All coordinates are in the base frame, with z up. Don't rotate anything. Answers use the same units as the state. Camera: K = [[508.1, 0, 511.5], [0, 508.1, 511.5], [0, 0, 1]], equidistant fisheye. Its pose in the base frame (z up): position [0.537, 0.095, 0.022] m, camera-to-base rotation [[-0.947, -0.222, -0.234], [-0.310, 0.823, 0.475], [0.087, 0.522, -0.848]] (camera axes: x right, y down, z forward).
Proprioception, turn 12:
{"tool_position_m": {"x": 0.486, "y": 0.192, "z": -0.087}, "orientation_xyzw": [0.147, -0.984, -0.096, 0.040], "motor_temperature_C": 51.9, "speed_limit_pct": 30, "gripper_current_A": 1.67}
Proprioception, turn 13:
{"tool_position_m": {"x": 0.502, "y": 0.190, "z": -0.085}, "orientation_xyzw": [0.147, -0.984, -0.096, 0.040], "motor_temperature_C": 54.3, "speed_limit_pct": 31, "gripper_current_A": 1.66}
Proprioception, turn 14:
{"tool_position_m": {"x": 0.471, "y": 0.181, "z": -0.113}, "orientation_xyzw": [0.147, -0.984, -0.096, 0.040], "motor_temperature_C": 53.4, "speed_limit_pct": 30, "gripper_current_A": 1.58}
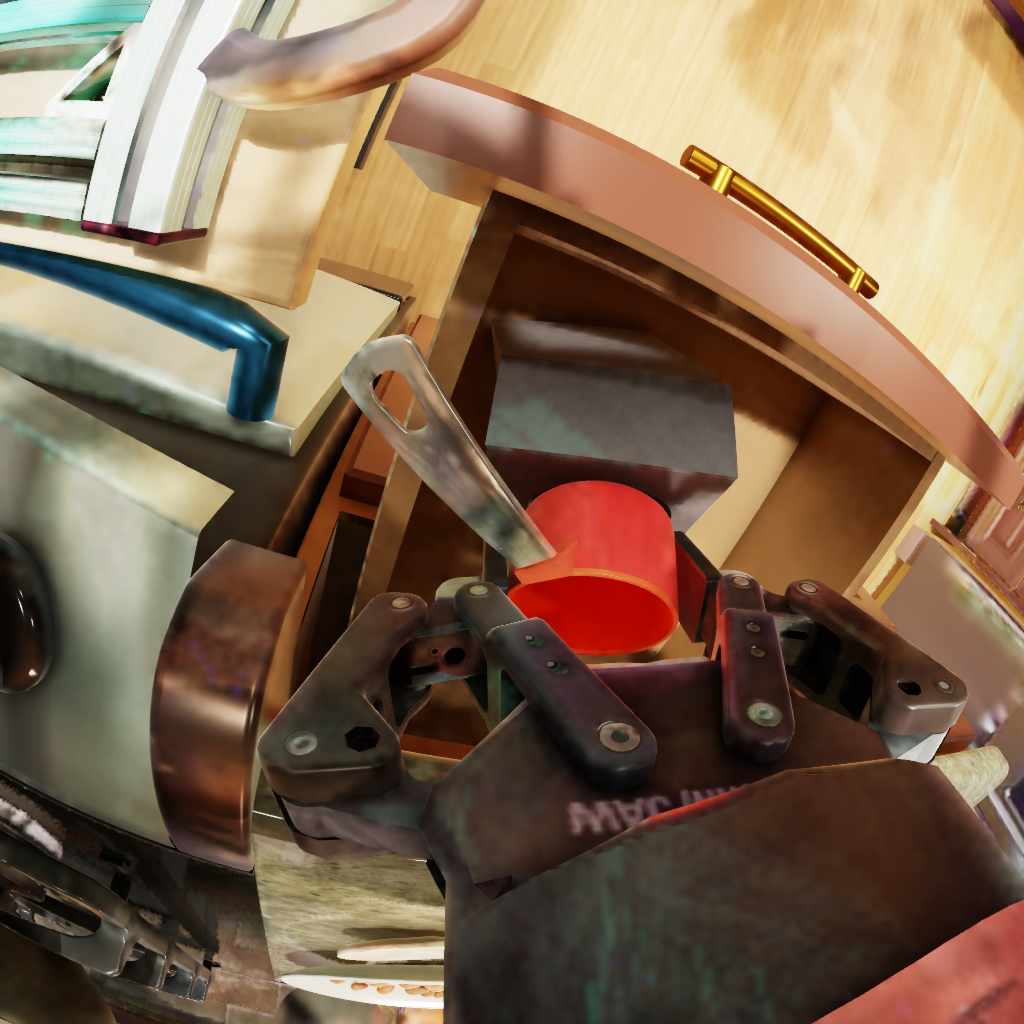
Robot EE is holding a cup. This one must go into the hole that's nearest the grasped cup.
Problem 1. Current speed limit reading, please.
30%
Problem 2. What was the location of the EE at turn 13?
{"x": 0.502, "y": 0.190, "z": -0.085}
